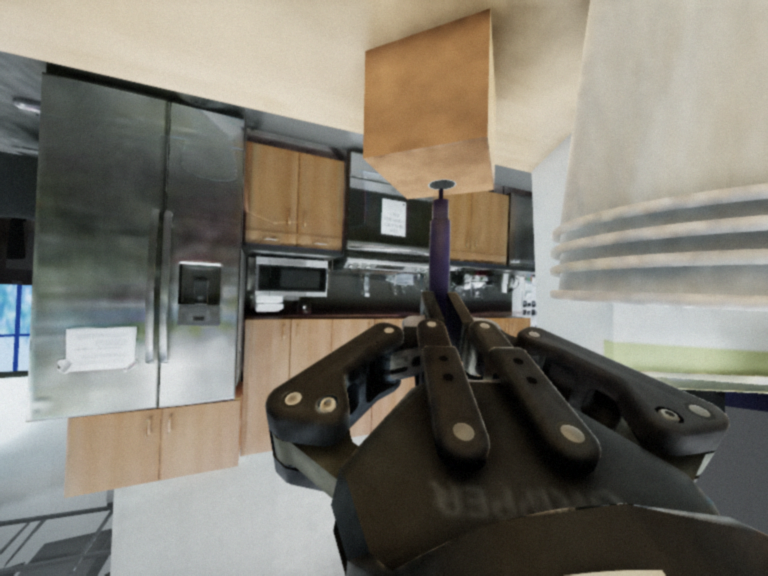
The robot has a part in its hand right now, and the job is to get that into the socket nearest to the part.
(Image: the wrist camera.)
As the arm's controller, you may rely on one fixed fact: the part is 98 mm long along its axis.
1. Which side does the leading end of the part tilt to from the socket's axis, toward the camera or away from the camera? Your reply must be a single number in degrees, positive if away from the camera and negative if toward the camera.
1

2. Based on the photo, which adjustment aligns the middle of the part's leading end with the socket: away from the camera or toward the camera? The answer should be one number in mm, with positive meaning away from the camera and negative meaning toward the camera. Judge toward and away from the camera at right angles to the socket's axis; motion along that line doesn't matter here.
-3.3
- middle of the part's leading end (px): (441, 188)
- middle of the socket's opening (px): (442, 184)
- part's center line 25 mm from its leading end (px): (440, 231)
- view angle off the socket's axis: 70°
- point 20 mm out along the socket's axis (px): (441, 220)
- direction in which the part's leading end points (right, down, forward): [0.03, -1.00, 0.02]
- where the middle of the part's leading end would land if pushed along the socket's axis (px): (441, 187)
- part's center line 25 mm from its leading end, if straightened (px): (440, 231)
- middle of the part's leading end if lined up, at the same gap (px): (442, 186)
